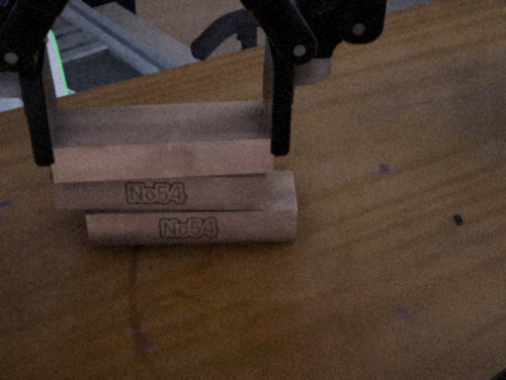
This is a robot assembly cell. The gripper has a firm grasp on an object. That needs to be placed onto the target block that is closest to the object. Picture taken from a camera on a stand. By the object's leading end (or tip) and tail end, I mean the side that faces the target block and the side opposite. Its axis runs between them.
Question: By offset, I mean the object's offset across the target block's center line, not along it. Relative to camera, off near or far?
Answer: Near
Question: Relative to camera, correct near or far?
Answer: Far
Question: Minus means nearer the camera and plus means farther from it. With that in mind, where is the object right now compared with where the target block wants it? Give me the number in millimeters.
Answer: -1.8 mm
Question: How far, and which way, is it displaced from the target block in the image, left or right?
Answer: 0.9 mm right
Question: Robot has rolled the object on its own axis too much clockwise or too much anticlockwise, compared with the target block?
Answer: anticlockwise
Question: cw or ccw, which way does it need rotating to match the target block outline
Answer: cw
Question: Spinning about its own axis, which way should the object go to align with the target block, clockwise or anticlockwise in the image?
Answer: It should go clockwise.
